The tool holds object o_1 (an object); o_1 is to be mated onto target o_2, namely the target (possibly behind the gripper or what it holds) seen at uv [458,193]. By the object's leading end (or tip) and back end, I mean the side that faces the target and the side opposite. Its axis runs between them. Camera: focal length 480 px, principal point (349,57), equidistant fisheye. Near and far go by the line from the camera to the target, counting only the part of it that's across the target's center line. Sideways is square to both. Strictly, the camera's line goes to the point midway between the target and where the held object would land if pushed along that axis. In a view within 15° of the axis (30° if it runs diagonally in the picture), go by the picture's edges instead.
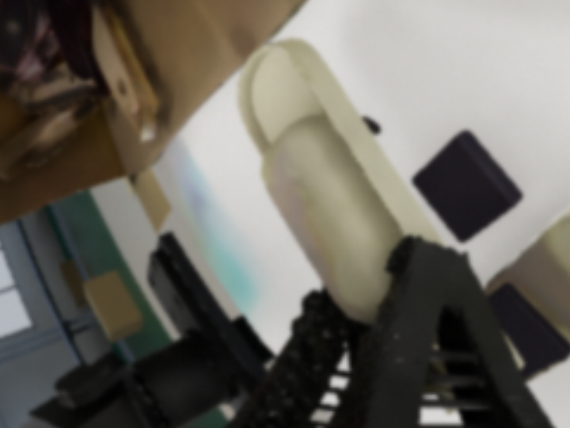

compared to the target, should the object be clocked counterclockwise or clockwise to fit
counterclockwise

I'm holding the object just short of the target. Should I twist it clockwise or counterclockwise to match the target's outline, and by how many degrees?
Counterclockwise, 7 degrees.

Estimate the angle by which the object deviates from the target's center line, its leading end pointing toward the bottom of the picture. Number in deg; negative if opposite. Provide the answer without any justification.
0

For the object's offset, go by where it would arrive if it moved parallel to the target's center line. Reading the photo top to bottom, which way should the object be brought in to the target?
Toward the bottom

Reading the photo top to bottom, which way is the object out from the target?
Toward the top

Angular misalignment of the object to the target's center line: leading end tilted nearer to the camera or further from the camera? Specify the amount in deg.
0°

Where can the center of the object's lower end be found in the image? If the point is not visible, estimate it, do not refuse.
(378,231)

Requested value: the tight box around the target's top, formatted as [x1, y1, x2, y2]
[408, 133, 515, 246]

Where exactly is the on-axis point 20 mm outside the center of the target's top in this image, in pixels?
(419,222)

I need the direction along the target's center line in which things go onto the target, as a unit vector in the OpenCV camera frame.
[0.68, -0.18, 0.71]

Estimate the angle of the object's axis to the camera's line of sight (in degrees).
50°

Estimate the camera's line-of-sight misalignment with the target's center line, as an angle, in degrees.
40°

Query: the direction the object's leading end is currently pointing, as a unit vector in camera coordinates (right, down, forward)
[0.68, -0.19, 0.71]

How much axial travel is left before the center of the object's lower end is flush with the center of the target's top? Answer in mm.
33.3 mm

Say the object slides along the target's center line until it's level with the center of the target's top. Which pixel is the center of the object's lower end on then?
(450,181)

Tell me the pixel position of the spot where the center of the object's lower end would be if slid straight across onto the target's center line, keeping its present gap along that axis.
(387,245)
